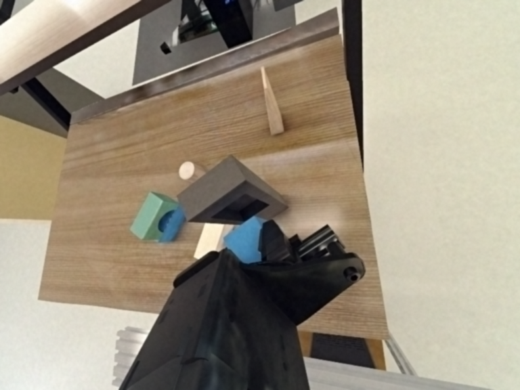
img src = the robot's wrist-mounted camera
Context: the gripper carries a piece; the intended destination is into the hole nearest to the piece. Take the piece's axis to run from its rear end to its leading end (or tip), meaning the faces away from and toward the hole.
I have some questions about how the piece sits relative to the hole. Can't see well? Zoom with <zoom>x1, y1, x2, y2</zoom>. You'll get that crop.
<zoom>170, 160, 290, 280</zoom>
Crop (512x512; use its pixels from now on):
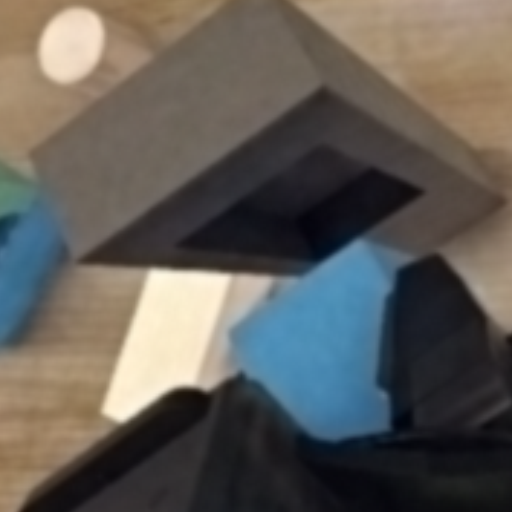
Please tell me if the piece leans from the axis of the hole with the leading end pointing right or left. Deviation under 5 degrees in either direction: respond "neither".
neither
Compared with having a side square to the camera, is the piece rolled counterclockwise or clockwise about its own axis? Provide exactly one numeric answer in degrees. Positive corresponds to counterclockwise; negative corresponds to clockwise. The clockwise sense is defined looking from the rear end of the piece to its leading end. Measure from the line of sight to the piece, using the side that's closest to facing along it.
18
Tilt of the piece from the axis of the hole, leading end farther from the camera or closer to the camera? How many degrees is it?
5 degrees farther
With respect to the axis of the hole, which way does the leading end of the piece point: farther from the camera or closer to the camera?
farther
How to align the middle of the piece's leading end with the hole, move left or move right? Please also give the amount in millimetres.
0.6 mm right
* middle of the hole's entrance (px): (320, 214)
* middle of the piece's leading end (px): (362, 297)
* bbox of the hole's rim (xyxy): [171, 143, 427, 262]
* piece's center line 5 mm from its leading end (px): (374, 318)
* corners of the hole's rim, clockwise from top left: (171, 247), (320, 143), (427, 191), (320, 262)
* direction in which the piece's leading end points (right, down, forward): [-0.48, -0.78, 0.40]
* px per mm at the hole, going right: 4.8
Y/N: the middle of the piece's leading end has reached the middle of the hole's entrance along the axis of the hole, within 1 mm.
no
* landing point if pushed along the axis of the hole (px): (317, 216)
